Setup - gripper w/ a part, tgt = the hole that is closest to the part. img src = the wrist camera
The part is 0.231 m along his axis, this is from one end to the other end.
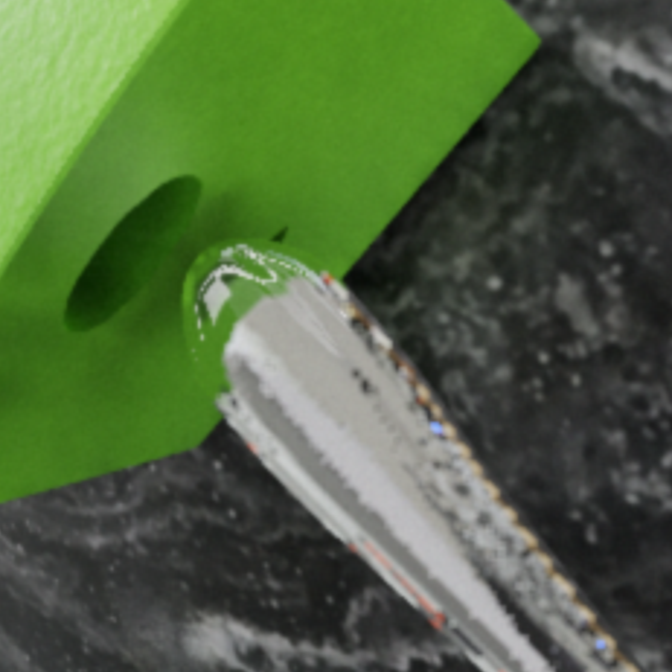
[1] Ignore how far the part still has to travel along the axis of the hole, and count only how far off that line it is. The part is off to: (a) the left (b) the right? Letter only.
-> b

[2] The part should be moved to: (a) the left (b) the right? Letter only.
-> a

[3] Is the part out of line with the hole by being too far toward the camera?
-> No

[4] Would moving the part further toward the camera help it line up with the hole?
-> Yes
